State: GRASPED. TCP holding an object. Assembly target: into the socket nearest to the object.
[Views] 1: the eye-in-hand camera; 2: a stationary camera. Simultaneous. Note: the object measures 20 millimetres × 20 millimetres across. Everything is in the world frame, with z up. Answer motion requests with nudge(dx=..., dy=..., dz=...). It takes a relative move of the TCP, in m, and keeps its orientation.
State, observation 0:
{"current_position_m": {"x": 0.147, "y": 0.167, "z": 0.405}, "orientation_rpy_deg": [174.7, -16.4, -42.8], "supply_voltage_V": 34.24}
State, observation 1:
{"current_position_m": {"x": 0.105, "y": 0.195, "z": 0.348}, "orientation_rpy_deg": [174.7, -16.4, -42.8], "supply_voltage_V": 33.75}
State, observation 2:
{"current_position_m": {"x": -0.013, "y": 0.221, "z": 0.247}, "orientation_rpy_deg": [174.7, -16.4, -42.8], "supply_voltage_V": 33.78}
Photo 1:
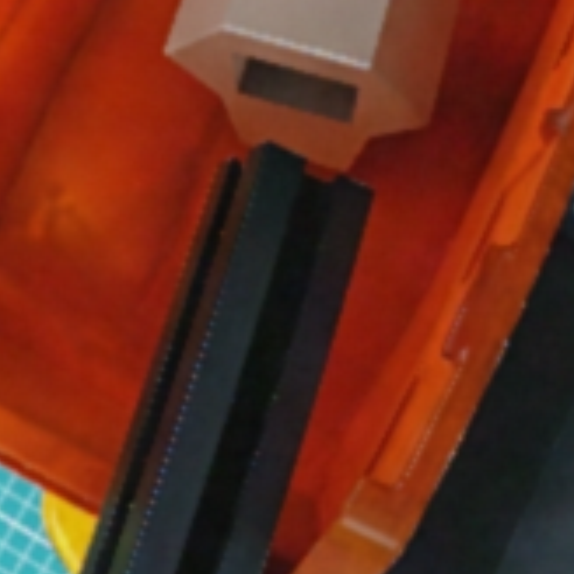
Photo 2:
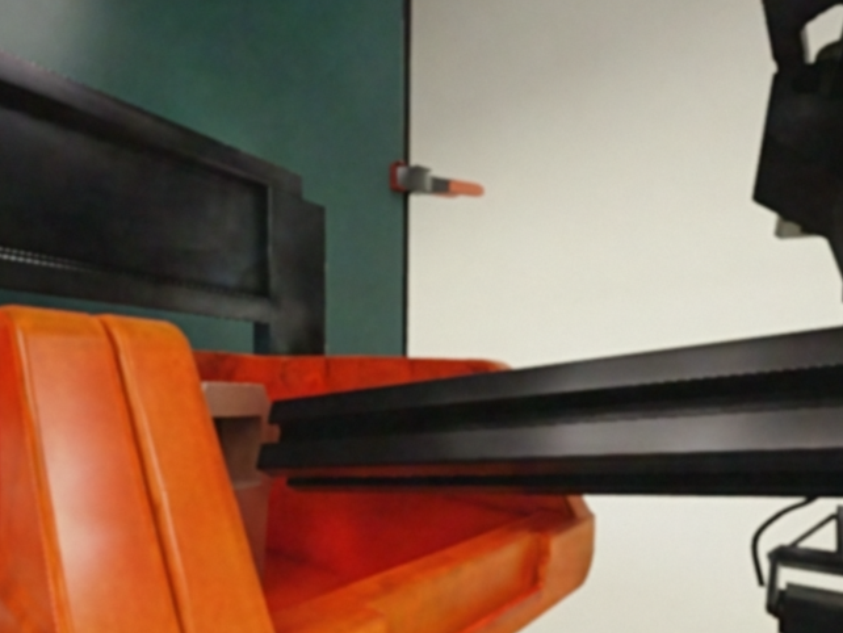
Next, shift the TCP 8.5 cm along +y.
nudge(dx=0.000, dy=0.085, dz=0.000)
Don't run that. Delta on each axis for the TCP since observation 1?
{"x": -0.118, "y": 0.026, "z": -0.101}
